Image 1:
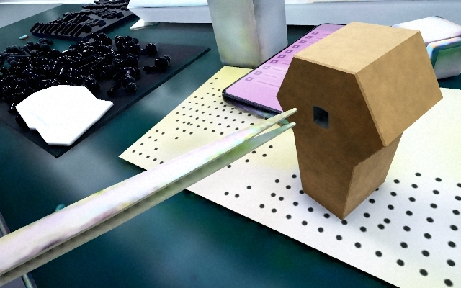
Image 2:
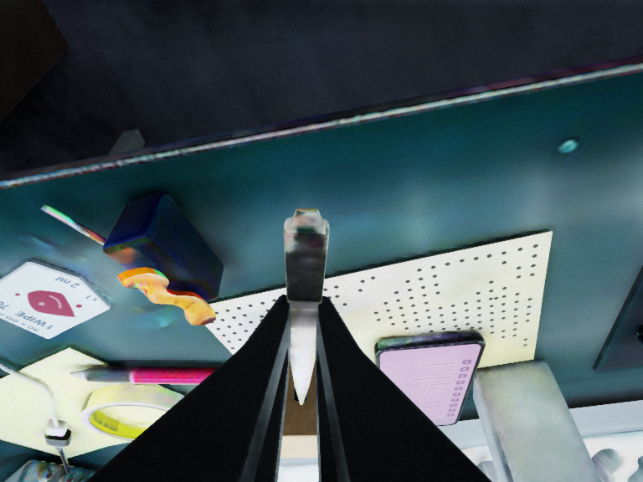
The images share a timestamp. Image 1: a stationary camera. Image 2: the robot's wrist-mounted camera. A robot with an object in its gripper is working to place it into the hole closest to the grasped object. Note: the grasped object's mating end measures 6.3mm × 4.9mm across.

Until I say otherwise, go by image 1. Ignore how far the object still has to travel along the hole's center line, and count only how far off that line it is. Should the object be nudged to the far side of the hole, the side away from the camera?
Yes
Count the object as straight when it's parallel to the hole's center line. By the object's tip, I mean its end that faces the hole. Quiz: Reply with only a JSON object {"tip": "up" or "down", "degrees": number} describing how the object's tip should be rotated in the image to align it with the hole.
{"tip": "up", "degrees": 6.0}
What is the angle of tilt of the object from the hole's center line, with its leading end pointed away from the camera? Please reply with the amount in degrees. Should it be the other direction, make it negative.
7.2
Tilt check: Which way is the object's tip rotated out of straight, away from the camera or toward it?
The tip is rotated 7.2° away from the camera.
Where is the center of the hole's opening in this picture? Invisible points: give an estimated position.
(320, 117)
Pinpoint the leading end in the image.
(295, 116)
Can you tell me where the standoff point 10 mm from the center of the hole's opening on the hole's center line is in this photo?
(301, 130)
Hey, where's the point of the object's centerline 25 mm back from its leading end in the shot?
(235, 145)
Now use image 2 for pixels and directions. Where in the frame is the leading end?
(301, 398)
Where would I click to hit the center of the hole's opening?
(300, 393)
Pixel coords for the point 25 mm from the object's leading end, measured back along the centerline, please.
(302, 383)
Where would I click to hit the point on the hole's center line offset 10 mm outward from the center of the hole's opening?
(301, 385)
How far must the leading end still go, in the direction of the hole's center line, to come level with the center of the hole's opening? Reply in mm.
12.2 mm
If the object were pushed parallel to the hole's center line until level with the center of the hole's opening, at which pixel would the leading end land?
(301, 408)
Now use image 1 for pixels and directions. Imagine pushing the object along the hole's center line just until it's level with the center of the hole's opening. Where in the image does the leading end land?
(320, 99)
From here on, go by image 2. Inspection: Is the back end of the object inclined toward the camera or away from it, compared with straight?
The back end is inclined 9.4° toward the camera.
